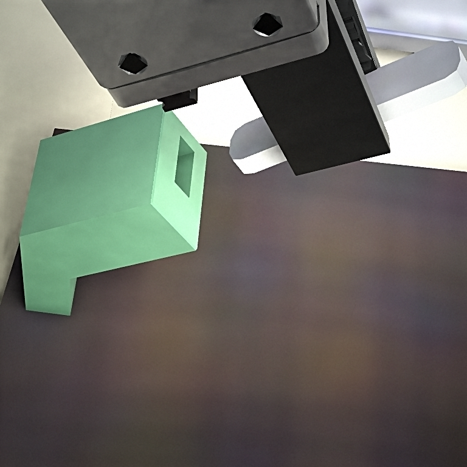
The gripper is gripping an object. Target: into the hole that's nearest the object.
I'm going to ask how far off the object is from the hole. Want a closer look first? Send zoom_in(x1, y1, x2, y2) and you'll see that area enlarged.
zoom_in(120, 100, 290, 270)
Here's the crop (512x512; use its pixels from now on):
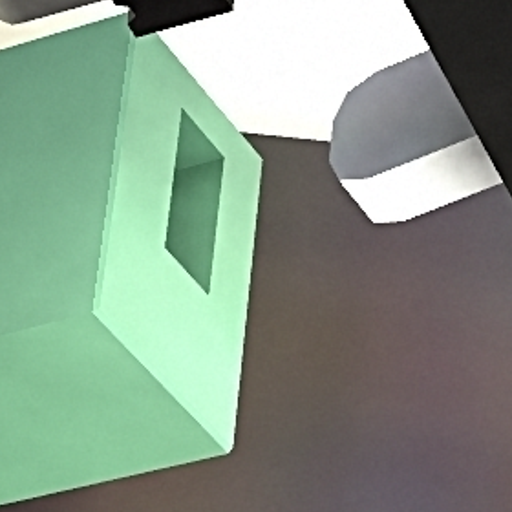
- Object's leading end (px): (348, 162)
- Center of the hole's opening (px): (195, 201)
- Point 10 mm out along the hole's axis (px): (278, 179)
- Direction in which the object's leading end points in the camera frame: [-0.85, 0.31, 0.42]
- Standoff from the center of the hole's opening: 18.0 mm
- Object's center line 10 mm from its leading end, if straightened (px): (435, 138)
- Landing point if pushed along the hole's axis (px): (197, 202)
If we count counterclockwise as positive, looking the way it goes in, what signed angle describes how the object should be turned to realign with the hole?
7°
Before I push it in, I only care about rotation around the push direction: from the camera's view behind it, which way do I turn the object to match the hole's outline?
Counterclockwise
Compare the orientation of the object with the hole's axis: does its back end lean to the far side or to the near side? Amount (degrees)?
0°
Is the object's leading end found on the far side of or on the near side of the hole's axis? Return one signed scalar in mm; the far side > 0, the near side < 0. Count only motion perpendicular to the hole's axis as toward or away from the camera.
0.4
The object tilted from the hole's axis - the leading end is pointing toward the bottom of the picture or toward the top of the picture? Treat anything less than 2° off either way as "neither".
Down
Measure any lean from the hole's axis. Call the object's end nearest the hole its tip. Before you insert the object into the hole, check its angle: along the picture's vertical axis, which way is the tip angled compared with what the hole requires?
Down
